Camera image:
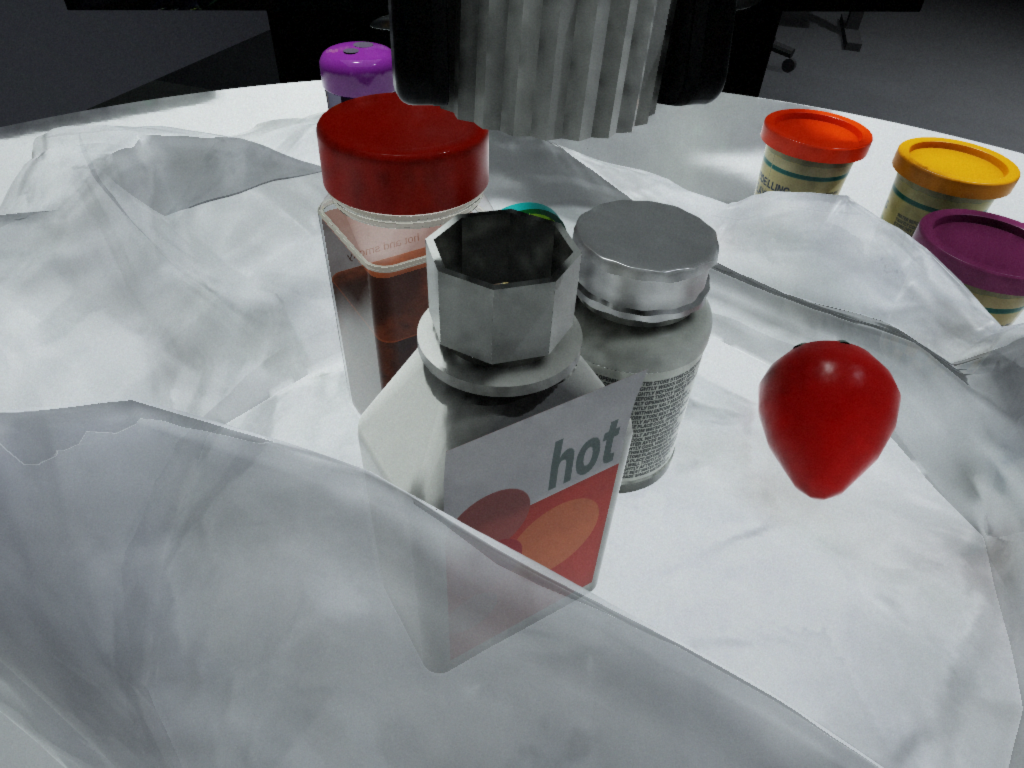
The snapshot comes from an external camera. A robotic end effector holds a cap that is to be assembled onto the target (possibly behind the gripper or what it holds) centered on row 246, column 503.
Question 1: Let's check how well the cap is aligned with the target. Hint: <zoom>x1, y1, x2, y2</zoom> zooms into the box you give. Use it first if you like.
<zoom>330, 0, 770, 440</zoom>
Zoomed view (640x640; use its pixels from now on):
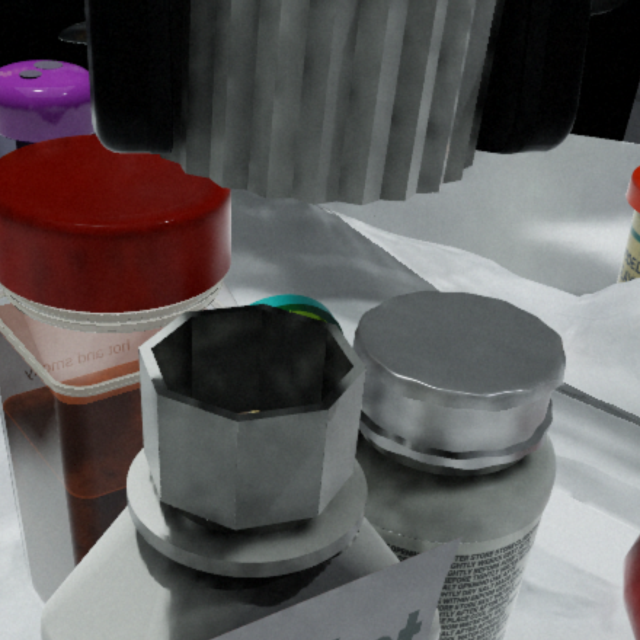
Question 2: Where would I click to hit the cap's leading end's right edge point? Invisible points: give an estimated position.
[472, 151]
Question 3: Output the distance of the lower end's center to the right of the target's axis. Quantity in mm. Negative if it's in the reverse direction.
5.0
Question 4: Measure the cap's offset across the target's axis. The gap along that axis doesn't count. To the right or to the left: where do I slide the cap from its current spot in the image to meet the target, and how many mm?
To the left, 5.0 mm
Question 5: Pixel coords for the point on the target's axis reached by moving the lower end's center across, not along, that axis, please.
[260, 129]
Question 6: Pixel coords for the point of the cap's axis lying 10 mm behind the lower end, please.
[320, 28]
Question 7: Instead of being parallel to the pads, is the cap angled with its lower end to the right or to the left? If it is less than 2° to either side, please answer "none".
none
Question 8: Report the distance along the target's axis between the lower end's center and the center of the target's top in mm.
26.6 mm
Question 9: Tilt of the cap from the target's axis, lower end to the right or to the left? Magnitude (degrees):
left, 1.7°
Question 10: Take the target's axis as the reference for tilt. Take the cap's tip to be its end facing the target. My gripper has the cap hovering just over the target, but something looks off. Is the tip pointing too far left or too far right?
Too far left.
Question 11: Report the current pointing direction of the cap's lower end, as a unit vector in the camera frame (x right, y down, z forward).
[-0.07, 0.73, 0.68]
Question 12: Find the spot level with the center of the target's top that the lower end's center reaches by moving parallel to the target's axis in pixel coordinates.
[293, 367]
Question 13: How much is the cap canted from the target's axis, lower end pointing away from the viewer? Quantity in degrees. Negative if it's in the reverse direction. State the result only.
0.4
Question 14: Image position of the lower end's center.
[309, 137]
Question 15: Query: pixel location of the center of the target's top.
[252, 357]
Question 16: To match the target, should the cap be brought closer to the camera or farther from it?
Farther
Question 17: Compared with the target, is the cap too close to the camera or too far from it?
Too close
